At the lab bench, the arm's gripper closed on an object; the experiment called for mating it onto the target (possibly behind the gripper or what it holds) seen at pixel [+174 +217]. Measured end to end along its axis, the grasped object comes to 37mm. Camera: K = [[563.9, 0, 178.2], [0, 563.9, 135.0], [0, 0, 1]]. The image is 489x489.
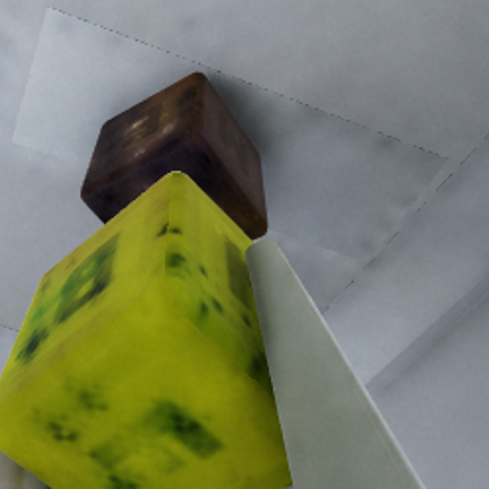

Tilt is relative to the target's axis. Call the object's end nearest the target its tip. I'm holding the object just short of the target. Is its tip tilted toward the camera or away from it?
Away from the camera.

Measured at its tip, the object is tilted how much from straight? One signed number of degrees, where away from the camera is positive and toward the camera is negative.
+11°

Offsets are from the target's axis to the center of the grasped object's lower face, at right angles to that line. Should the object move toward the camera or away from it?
away

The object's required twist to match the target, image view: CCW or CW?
CW

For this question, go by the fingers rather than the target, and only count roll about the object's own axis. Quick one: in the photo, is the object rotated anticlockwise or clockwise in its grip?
It's rotated anticlockwise in its grip.
